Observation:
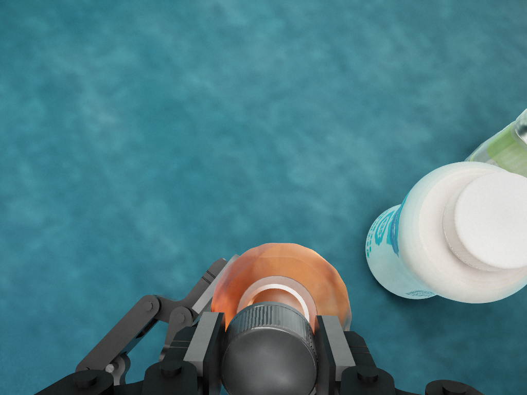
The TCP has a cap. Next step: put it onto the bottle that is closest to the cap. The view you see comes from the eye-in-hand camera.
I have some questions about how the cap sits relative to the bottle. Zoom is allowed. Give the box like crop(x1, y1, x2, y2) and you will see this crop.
crop(160, 205, 350, 395)
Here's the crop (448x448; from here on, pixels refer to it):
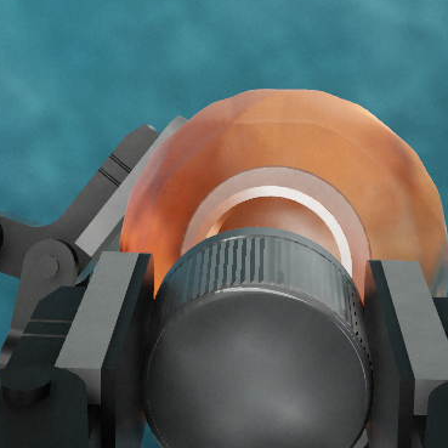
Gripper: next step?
Swing the cap's back end 2 deg left and 22 deg toward the top of the picture, pivoting on its leading end. Move the cap 1 mm right and 7 mm toward the top of the picture. Then guide it straight on.
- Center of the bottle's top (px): x=270, y=268
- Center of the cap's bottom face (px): x=258, y=326
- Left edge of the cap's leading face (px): x=151, y=327
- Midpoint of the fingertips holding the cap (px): x=257, y=344
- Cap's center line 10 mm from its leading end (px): x=257, y=363
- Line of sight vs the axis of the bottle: 4 deg
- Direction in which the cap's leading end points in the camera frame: [0.02, -0.21, 0.98]
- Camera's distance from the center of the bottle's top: 18.6 cm
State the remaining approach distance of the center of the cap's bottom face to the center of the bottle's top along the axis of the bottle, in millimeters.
Unclear when looking along the axis: about 7 to 26 mm. A side view would settle it.
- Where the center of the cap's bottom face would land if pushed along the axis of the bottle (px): x=263, y=315
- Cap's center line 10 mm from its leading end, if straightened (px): x=253, y=334
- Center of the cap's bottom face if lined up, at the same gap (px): x=265, y=275
